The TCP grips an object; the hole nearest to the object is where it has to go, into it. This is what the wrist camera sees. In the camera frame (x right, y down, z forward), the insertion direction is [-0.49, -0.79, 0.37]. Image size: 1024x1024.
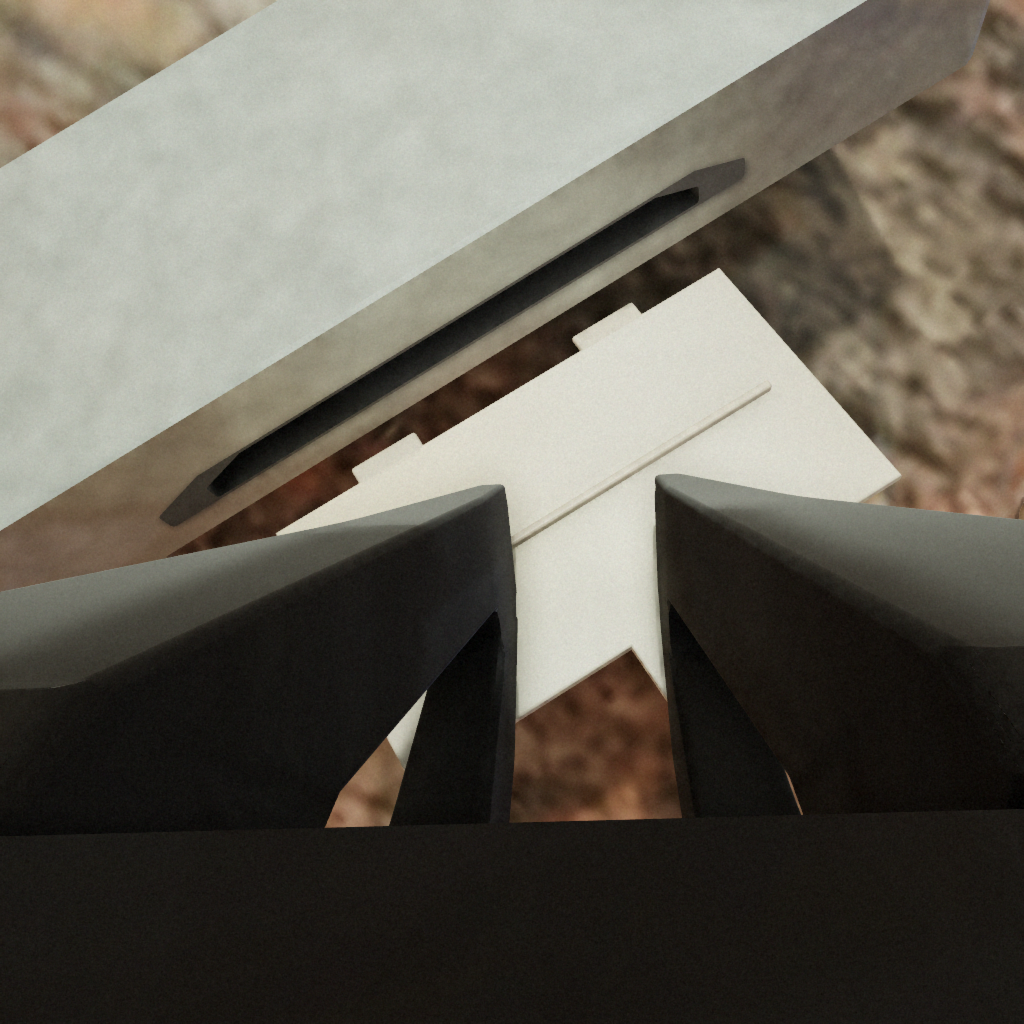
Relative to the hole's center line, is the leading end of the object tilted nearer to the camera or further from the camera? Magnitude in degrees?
further, 1°

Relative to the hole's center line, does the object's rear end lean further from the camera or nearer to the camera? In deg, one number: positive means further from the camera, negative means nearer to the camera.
-1

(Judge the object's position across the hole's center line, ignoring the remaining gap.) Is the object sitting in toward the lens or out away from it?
out

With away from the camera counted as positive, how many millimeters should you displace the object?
-9 mm

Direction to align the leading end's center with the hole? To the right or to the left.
left

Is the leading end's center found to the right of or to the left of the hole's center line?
right

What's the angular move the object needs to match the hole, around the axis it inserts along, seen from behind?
4 degrees counterclockwise

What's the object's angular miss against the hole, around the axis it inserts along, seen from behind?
4 degrees clockwise

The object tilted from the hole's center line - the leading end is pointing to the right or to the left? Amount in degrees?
left, 2°

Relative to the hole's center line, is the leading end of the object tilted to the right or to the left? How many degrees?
left, 2°

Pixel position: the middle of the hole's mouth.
x=454, y=337

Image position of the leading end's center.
x=493, y=385

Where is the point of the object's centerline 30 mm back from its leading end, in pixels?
x=645, y=601

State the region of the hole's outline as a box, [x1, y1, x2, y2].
[215, 186, 697, 495]

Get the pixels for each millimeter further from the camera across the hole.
5.1

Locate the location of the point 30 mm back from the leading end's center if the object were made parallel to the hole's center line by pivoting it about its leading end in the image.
x=639, y=607

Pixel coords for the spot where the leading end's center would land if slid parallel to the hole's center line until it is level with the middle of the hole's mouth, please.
x=483, y=370

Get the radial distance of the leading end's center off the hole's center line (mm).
9 mm
